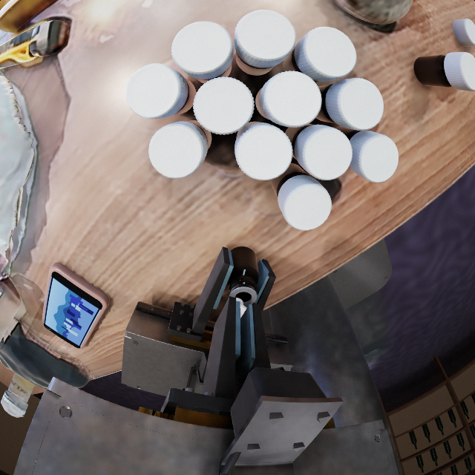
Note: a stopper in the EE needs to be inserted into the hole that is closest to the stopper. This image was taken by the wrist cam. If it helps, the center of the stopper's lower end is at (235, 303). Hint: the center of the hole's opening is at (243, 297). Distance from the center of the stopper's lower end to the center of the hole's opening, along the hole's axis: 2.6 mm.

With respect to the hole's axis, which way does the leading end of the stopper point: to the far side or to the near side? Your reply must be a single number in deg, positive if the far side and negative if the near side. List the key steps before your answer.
If it were straight, the stopper would be seen about 48° from end-on
It's seen about 42° from end-on
Its tail end leans 48 - 42 = 6° to the near side, so its leading end points to the far side
Answer: +6
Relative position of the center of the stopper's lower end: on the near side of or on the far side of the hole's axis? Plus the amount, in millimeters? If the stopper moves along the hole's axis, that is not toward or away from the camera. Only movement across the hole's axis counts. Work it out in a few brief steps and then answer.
Leading end at (235, 303), hole at (243, 297)
Gap along the axis ≈ 2.6 mm
Pushed straight in, it lands at (235, 300)
Its miss has a component of 2.3 px to the far side
Scale that way ≈ 0.99 px/mm
Offset = 2.3 / 0.99 = 2.3 mm
Answer: Far side, 2.3 mm
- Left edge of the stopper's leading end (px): (228, 303)
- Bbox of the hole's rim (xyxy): [235, 292, 251, 303]
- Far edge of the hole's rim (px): (243, 303)
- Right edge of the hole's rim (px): (251, 297)
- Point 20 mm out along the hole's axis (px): (244, 320)
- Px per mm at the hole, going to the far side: 1.0
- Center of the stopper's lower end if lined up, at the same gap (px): (243, 300)
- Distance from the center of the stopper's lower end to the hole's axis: 5.7 mm
